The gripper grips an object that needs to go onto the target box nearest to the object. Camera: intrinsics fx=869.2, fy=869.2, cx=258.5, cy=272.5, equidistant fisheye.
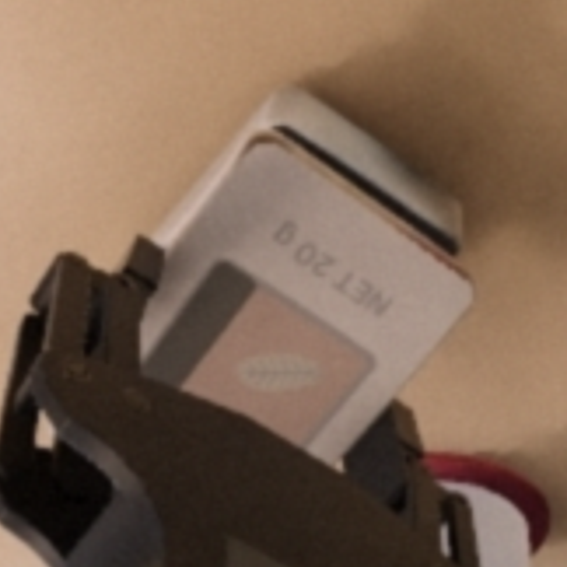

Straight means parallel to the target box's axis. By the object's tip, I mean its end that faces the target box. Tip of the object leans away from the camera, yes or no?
Yes

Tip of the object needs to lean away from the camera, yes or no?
No

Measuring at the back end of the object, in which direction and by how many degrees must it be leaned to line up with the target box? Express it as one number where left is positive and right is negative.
+6°

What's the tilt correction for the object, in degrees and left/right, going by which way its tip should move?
6° right

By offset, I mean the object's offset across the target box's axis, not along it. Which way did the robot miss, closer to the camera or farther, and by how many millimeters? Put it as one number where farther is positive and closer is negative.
-6.2 mm
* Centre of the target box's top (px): (270, 286)
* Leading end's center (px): (255, 349)
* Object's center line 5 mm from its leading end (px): (256, 358)
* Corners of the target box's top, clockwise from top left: (274, 111), (472, 248), (267, 414), (98, 319)
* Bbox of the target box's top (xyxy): [98, 111, 472, 414]
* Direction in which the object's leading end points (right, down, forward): [-0.02, -0.35, 0.94]
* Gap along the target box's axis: 28.0 mm
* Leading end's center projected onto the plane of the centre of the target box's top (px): (273, 269)
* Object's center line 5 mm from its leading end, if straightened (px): (252, 365)
